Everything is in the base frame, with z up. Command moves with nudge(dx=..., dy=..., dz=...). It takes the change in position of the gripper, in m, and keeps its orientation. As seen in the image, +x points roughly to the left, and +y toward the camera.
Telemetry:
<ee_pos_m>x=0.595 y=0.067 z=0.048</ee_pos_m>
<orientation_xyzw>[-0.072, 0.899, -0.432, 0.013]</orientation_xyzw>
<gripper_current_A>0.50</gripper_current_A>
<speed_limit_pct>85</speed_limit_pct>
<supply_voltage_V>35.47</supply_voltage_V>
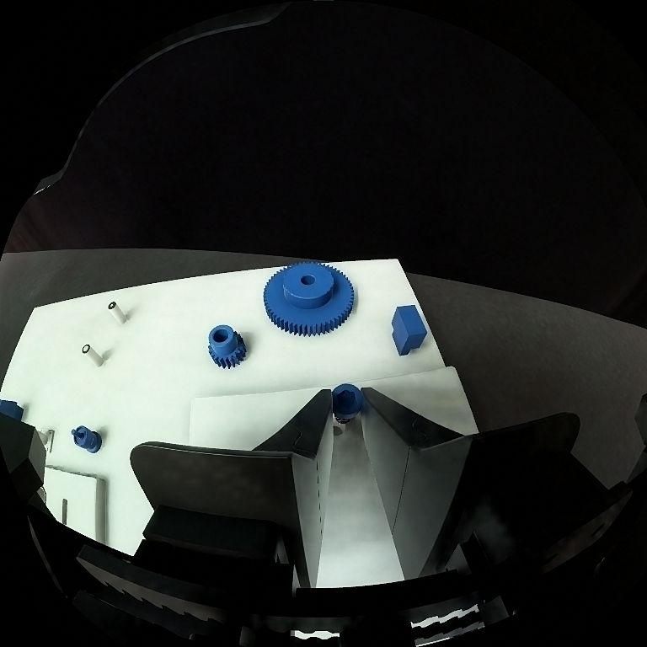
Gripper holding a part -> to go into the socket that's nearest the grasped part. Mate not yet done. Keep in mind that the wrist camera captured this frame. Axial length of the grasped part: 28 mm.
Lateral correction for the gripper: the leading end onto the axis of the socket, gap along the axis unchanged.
nudge(dx=0.003, dy=0.004, dz=0.000)
